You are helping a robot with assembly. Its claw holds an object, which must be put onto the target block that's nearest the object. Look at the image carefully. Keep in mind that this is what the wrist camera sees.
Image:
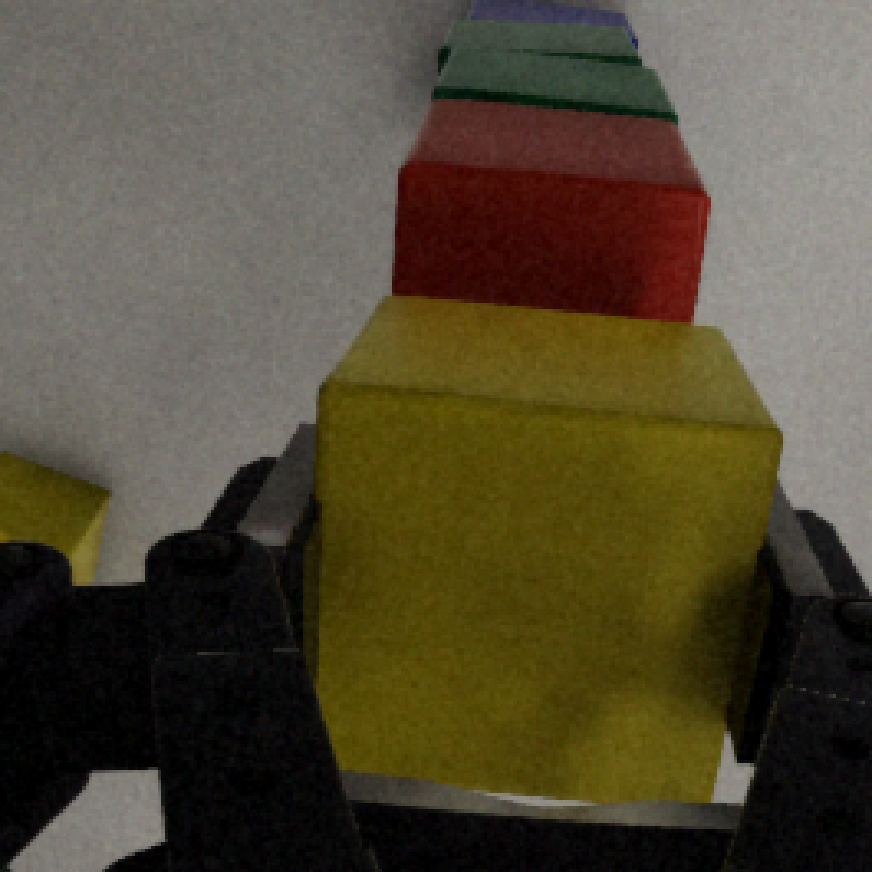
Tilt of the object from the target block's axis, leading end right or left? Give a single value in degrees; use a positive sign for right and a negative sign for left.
0
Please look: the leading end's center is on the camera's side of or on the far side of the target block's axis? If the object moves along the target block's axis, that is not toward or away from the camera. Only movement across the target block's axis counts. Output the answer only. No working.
Far side
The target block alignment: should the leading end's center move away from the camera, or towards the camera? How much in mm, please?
13.6 mm towards
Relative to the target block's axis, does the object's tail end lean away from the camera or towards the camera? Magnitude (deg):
10° towards
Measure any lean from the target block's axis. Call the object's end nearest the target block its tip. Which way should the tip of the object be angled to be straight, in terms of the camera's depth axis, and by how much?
Toward the camera, 10°
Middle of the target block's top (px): [540, 319]
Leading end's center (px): [535, 470]
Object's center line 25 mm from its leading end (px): [534, 537]
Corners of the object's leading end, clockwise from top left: [378, 291], [725, 325], [677, 631], [359, 602]
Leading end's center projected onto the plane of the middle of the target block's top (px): [536, 393]
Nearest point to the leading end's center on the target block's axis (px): [539, 389]
